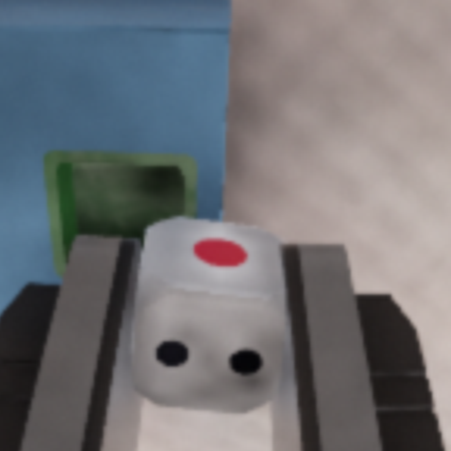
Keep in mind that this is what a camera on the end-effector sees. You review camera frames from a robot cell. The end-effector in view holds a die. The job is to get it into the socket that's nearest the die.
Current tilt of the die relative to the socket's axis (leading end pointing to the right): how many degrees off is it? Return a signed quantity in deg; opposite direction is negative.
-1
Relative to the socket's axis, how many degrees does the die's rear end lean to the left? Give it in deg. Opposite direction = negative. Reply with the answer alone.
-1
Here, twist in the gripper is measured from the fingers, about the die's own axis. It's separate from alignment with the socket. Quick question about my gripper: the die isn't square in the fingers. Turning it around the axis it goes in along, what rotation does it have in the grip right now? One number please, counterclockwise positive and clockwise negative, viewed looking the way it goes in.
-7°
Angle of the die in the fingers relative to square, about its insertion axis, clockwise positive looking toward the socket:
+7°
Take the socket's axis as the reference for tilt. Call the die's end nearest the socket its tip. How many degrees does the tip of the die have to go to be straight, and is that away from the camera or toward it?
3°, toward the camera
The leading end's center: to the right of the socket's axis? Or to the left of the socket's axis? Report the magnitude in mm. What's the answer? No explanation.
12.4 mm right
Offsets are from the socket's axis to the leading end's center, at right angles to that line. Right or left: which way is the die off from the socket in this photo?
It's off to the right.
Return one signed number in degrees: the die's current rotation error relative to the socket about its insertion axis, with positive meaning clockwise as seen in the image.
7
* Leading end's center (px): [210, 277]
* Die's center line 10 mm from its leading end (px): [209, 327]
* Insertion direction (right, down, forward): [-0.01, -0.51, 0.86]
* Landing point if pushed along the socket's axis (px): [213, 223]
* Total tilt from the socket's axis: 3°
